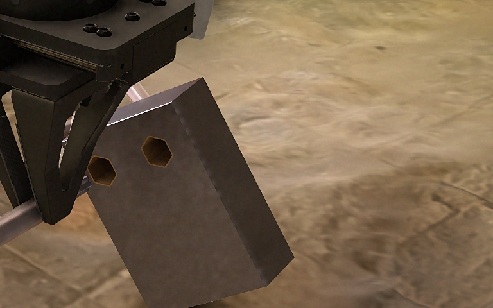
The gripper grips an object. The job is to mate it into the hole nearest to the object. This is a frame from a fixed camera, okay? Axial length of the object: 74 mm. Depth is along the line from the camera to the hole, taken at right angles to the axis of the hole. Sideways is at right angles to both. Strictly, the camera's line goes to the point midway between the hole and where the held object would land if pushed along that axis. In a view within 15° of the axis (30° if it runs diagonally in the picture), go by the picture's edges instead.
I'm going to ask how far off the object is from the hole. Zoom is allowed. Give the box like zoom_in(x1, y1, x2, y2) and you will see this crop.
zoom_in(70, 90, 180, 200)
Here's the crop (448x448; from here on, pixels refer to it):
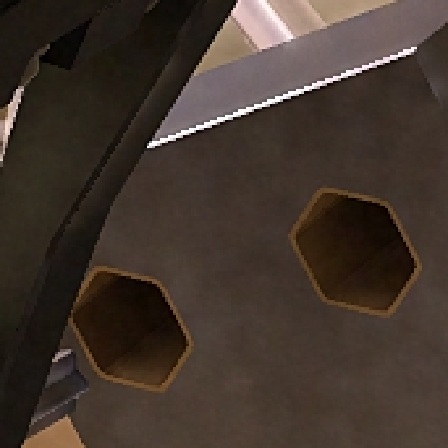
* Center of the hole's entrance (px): (129, 329)
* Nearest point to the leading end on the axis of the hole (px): (23, 414)
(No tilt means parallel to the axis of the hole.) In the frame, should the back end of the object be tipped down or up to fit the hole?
down
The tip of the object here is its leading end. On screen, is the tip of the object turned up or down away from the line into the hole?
down
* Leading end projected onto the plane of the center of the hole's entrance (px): (165, 290)
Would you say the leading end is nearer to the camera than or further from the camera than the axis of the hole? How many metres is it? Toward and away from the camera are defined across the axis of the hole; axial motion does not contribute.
Nearer, 0.0077 m
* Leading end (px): (59, 375)
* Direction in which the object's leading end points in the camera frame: [0.50, -0.32, 0.80]
